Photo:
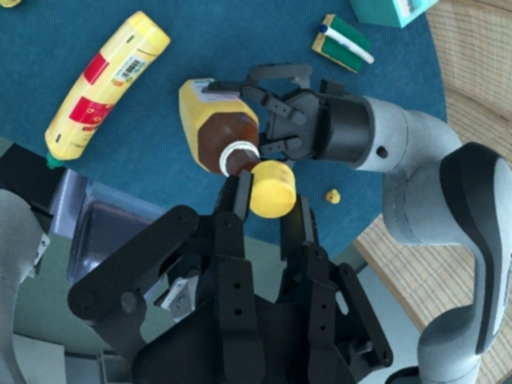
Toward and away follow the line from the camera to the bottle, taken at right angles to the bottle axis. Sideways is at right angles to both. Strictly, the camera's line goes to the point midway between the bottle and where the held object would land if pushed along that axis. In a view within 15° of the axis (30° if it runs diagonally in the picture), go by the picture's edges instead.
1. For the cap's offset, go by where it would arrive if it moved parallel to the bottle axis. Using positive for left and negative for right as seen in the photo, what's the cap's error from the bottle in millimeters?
-9.3 mm
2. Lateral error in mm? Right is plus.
9.3 mm
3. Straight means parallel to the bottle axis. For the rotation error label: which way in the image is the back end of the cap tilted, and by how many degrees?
Left, 22°
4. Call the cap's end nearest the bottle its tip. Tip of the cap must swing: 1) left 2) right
1
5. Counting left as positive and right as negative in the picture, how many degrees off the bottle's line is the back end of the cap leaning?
22°
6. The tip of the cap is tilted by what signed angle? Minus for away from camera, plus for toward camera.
-14°
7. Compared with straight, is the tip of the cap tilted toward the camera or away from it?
The tip is tilted 14° away from the camera.
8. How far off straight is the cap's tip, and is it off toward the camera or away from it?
14°, away from the camera
